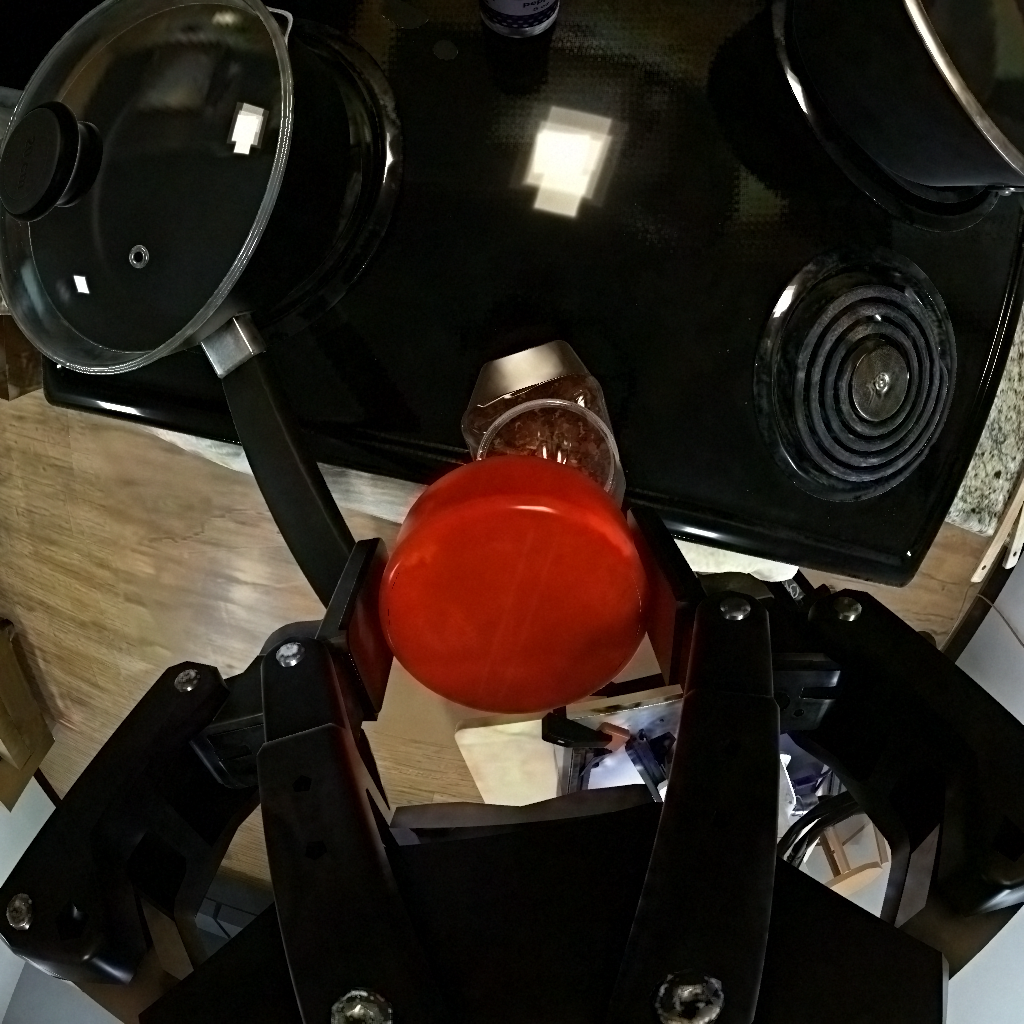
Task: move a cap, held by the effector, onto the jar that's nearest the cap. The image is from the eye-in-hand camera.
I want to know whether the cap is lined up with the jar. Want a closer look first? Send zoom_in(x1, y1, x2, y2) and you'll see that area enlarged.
zoom_in(310, 310, 730, 730)
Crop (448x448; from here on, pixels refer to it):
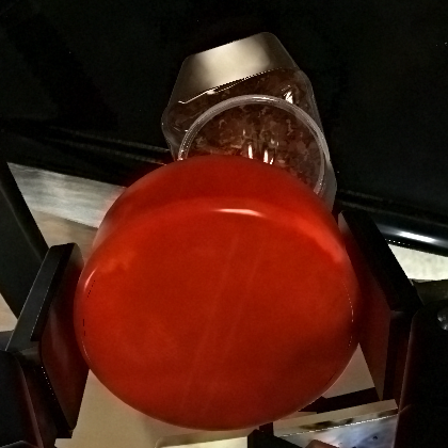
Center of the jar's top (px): (257, 194)
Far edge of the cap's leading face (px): (227, 371)
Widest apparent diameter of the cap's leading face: 254 px
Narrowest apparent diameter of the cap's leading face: 215 px
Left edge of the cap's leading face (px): (92, 283)
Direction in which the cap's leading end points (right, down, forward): [0.01, -0.44, 0.90]

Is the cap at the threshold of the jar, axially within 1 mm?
No
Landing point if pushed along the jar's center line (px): (218, 176)
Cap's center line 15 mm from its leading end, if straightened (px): (217, 316)

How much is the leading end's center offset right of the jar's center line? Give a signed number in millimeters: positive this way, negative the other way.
-11.9

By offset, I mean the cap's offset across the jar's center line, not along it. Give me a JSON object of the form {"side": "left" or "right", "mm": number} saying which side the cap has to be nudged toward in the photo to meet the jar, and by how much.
{"side": "right", "mm": 11.9}

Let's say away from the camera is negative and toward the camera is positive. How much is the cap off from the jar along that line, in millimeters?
+7.2 mm

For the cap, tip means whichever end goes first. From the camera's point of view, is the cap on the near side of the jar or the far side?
The near side.

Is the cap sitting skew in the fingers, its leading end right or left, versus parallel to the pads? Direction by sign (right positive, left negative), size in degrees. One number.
3
